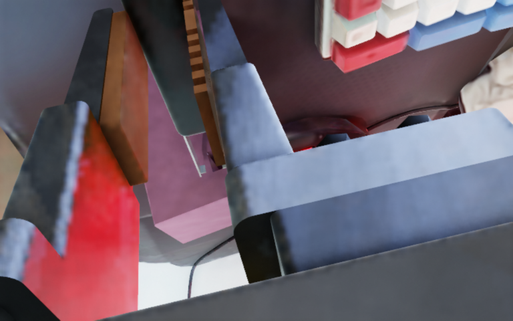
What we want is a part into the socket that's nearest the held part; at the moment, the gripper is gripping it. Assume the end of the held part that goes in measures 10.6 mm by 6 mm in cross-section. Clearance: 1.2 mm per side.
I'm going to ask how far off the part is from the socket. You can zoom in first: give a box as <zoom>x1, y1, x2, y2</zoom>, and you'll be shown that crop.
<zoom>170, 100, 290, 220</zoom>
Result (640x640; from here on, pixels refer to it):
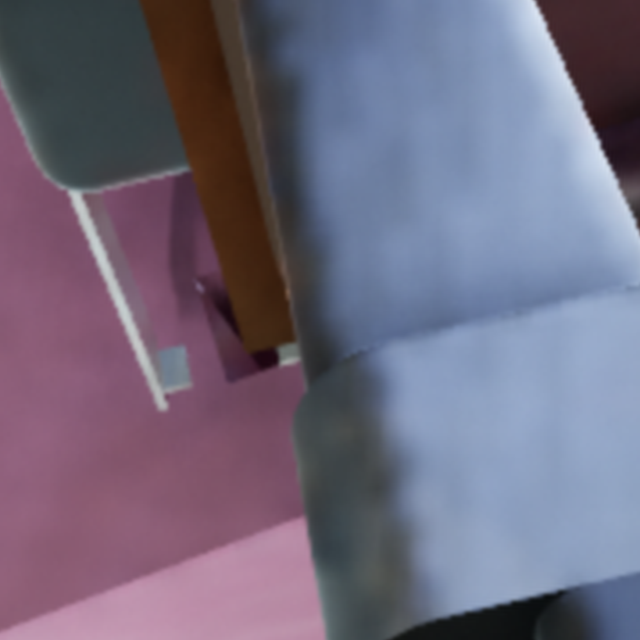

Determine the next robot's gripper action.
Swing the part's tail end 5° left and 8° down in the image, pivoting on its leading end. Turn it 5° counterclockwise, as seen from its tail end. Move the part 3.9 mm right and 4.9 mm up in the image. Then guide it straight in.

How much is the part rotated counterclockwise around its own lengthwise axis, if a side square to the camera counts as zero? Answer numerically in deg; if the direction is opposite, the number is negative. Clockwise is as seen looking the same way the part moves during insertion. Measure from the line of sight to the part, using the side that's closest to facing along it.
-7
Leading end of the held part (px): (233, 357)
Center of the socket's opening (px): (300, 296)
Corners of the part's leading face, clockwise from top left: (147, 337), (302, 301), (319, 376), (161, 414)
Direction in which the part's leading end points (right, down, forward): [0.09, 0.50, 0.86]
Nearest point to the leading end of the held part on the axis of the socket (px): (292, 284)
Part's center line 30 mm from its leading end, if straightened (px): (86, 161)
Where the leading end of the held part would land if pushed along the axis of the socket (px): (241, 368)
